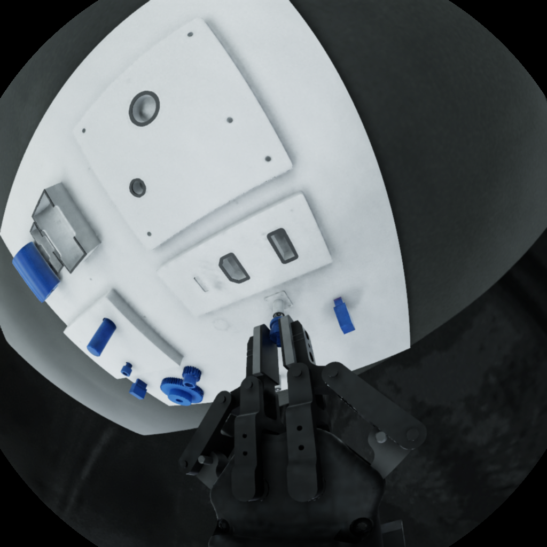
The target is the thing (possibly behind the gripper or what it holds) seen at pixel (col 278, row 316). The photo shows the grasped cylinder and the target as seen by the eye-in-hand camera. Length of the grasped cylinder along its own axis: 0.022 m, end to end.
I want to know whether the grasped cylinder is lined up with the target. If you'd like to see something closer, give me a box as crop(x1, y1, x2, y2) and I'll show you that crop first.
crop(230, 280, 330, 380)
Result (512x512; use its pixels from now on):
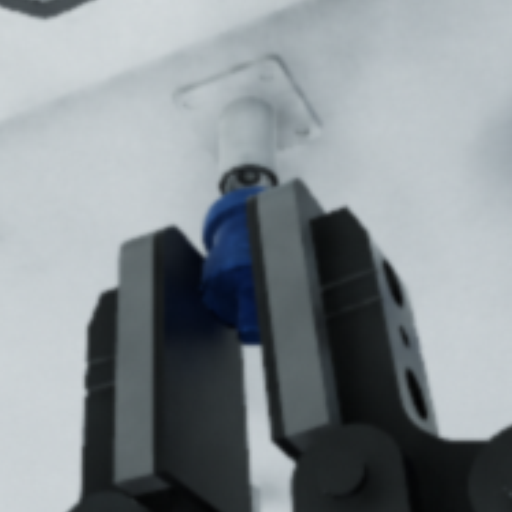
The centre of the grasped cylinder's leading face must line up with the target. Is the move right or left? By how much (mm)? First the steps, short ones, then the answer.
Leading end at [254, 223], target at [249, 187]
Gap along the axis ≈ 4.2 mm
Pushed straight on, it lands at [253, 202]
Its miss has a component of 4.2 px right
Scale that way ≈ 7.04 px/mm
Offset = 4.2 / 7.04 = 0.6 mm
Answer: Left, 0.6 mm
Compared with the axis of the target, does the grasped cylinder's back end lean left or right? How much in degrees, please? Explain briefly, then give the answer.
Leading end at [254, 223]
20 mm back along its center line: [252, 325]
If it were straight, that would be at [256, 335]
The difference has a component of 4.0 px left
At about 7.86 px/mm, that's 4.0 / 7.86 = 0.5 mm
Its back end leans asin(0.5 / 20) = 1° that way, so its leading end points right
Answer: Left, 1°
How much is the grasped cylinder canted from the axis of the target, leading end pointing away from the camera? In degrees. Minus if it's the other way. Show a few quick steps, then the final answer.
If it were straight, the grasped cylinder would be seen about 47° from end-on
It's seen about 41° from end-on
Its back end leans 47 - 41 = 6° closer to the camera, so its leading end points farther from the camera
Answer: 6
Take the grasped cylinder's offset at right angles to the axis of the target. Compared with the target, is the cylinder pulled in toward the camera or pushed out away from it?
Pushed out
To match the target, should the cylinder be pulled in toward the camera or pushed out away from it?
Pulled in
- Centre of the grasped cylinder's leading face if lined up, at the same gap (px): [249, 209]
